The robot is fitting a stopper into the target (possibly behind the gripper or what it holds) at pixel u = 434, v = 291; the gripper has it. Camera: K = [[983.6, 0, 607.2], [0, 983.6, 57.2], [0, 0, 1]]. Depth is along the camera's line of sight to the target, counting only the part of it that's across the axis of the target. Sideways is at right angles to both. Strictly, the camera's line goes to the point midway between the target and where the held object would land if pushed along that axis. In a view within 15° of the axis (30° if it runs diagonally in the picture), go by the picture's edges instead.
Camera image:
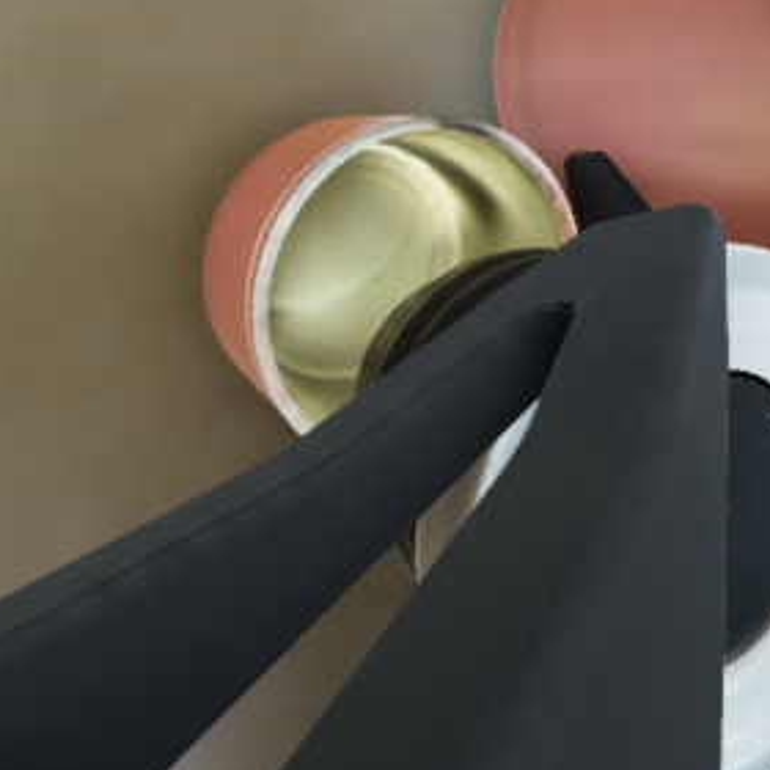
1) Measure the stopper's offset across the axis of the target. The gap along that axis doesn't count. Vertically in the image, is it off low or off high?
Low
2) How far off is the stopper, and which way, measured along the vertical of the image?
11.0 mm toward the bottom
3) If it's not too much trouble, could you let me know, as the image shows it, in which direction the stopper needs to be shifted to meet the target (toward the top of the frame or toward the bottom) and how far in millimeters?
Toward the top of the frame, 11.0 mm
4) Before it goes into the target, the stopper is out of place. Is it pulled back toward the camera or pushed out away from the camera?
Pulled back
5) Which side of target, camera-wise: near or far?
Near.
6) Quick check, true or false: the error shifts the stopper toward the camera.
True
